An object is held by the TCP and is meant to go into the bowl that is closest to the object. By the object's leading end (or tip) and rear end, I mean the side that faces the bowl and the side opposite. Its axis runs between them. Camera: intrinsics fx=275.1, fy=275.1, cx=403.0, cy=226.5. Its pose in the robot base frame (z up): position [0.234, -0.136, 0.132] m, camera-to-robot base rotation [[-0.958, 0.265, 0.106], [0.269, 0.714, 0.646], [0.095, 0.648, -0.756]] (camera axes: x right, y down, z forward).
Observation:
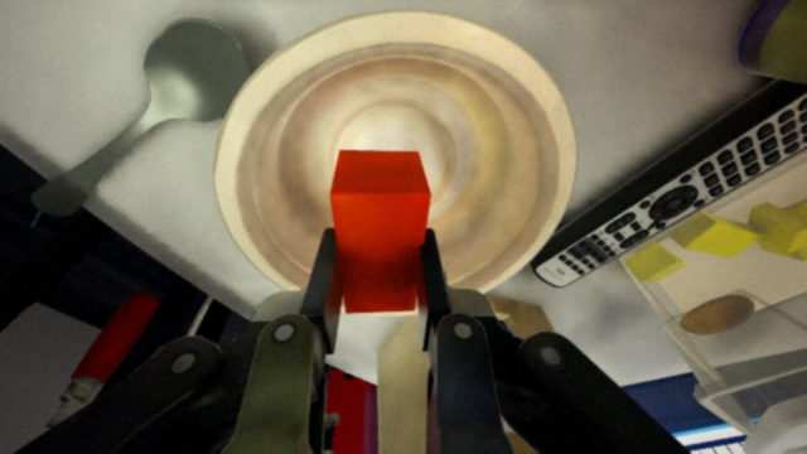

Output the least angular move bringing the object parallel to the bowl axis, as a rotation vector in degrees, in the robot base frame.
[-1, 0, 0]
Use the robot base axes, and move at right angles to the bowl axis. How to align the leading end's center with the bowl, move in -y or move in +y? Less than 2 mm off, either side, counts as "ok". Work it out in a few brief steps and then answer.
Move right ≈ 10.9 mm, along [-0.98, 0.22, 0.00]
Move away from the camera ≈ 8.2 mm, along [0.22, 0.98, 0.00]
y: 10.9 × 0.22 + 8.2 × 0.98 = 10.4 mm
Final answer: +y
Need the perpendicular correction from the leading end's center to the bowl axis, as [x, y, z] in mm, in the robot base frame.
[-8.8, 10.4, 0.0]
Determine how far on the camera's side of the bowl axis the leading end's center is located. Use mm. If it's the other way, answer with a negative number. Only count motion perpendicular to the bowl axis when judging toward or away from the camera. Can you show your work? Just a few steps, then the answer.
Leading end at (379, 214), bowl at (404, 223)
Gap along the axis ≈ 2.0 mm
Pushed straight in, it lands at (379, 211)
Its miss has a component of 14.3 px towards the camera
Scale that way ≈ 1.73 px/mm
Offset = 14.3 / 1.73 = 8.3 mm
Final answer: 8.3
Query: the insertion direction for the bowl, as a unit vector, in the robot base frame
[0.00, 0.00, -1.00]
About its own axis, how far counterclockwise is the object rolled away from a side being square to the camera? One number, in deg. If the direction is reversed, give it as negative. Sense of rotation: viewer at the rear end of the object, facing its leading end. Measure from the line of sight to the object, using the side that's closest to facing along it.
-2
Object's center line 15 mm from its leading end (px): (380, 237)
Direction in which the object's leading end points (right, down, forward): [-0.09, -0.64, 0.77]
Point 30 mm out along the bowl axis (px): (412, 274)
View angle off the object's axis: 37°
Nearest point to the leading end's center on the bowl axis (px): (405, 226)
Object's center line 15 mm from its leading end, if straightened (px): (380, 238)
